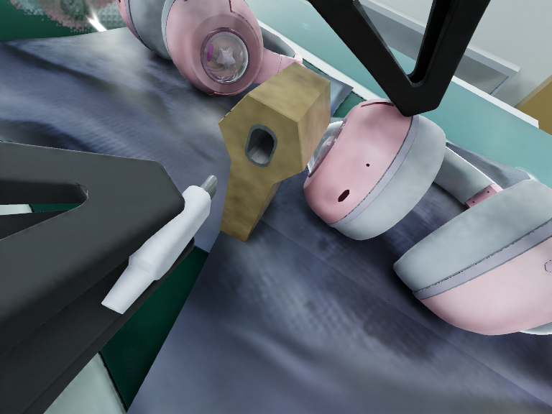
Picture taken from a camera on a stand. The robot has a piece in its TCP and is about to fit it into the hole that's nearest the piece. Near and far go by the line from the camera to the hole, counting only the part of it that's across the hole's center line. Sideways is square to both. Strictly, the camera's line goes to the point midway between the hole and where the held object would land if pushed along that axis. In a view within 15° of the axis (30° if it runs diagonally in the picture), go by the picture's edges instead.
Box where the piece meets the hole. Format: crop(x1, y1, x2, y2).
crop(40, 50, 370, 380)
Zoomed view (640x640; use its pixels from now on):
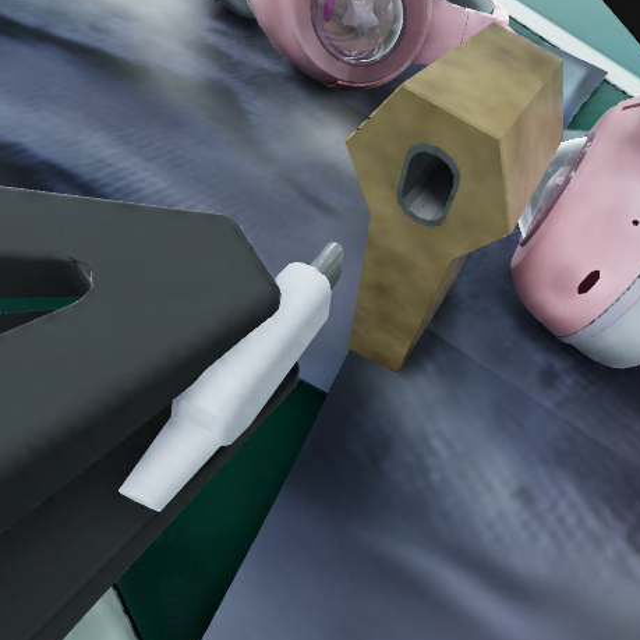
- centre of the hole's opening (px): [426, 188]
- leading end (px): [334, 262]
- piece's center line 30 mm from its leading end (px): [177, 454]
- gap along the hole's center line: 28 mm
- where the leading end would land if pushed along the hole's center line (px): [421, 172]
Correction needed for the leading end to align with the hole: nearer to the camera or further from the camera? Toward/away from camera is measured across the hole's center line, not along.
further
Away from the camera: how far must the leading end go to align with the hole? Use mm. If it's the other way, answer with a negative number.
2
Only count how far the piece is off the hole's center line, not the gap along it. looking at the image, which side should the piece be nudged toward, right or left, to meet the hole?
right
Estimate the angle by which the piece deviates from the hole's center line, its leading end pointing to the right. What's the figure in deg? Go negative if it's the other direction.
-4
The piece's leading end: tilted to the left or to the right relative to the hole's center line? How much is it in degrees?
left, 4°
